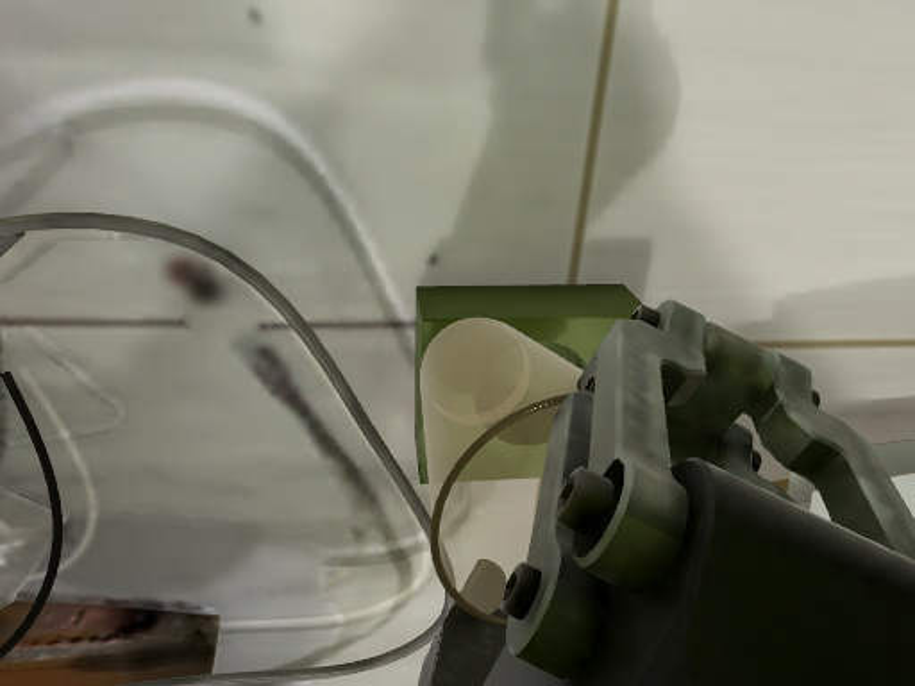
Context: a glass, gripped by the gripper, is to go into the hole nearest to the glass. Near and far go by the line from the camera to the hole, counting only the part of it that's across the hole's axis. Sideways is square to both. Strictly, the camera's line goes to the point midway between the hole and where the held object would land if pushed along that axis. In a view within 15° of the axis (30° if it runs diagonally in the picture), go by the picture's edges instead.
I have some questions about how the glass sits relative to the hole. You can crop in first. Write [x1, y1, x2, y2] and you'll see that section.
[210, 130, 670, 590]
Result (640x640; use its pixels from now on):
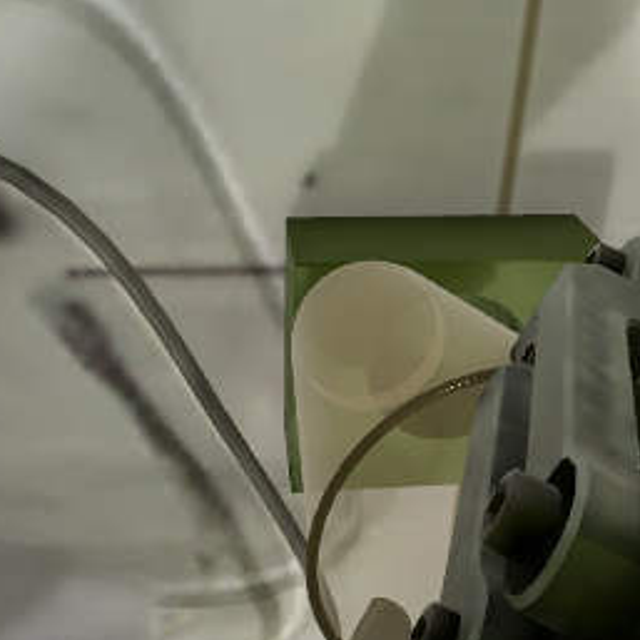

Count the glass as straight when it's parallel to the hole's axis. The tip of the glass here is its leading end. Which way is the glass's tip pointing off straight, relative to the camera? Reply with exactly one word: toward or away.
away

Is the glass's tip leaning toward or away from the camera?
It's leaning away from the camera.

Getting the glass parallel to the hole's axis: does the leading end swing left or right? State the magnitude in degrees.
Right, 7 degrees

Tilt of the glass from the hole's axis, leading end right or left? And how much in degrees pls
Left, 7 degrees

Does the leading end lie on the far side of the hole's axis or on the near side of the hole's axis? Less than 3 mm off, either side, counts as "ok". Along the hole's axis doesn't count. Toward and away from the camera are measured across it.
Near side

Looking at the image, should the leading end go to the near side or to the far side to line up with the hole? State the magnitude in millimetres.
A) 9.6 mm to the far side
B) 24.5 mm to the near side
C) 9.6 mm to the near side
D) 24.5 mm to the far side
D

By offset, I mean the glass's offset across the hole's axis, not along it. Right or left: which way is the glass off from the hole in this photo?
It's off to the left.

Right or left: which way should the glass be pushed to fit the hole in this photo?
It should be pushed to the right.

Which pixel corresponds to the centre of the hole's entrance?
x=450, y=369

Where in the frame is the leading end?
x=365, y=330

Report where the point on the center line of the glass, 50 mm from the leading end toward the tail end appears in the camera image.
x=422, y=421

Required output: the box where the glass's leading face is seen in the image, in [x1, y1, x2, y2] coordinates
[291, 259, 437, 398]

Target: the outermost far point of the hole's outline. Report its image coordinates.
x=473, y=433

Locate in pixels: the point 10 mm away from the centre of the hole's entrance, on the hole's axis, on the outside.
x=459, y=388

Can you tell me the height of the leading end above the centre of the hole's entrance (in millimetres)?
5.3 mm

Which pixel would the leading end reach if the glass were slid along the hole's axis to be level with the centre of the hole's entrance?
x=363, y=321

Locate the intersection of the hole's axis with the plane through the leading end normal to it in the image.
x=455, y=379

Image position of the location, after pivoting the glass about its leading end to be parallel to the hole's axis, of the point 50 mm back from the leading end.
x=400, y=441
